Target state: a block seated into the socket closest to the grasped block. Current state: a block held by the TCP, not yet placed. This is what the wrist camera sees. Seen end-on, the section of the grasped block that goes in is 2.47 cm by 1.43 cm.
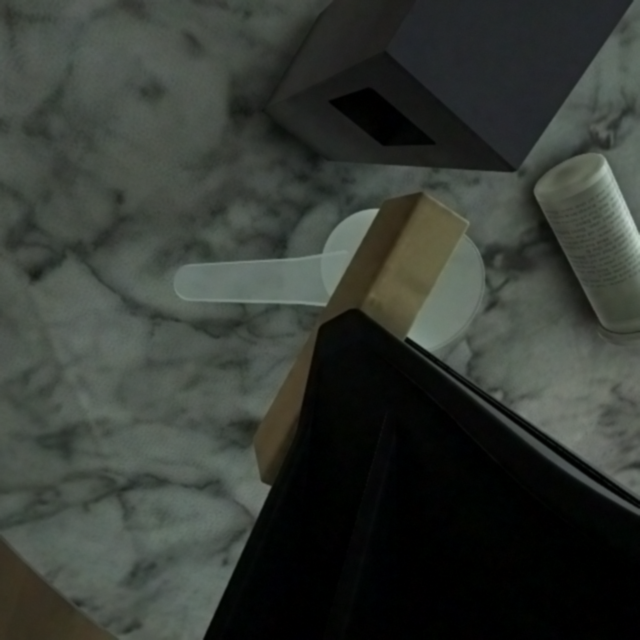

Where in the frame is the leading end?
(424, 209)
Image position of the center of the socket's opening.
(377, 120)
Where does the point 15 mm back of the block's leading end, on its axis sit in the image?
(395, 262)
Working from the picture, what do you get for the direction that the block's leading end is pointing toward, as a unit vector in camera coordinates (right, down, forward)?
[0.48, -0.87, -0.04]
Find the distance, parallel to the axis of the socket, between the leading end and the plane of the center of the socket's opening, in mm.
7 mm
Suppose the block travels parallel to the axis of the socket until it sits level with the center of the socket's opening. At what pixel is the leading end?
(441, 184)
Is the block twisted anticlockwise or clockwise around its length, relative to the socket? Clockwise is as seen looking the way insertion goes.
Anticlockwise
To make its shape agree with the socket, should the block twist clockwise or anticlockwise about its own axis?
Clockwise
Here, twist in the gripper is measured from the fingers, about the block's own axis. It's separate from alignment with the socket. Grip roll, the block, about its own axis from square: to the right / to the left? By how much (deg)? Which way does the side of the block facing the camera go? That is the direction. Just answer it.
18 degrees left
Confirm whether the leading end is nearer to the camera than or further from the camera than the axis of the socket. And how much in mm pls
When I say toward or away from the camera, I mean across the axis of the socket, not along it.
15 mm further
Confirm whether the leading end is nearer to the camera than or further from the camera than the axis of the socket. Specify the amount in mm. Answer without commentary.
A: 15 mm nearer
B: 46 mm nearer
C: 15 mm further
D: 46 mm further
C
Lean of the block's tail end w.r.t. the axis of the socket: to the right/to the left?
Right
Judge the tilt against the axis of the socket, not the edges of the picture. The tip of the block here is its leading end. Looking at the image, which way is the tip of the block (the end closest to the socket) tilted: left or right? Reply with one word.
left
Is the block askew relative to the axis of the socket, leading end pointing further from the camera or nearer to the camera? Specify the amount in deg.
5 degrees further
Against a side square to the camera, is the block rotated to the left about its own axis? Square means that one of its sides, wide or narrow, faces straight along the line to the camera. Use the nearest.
No
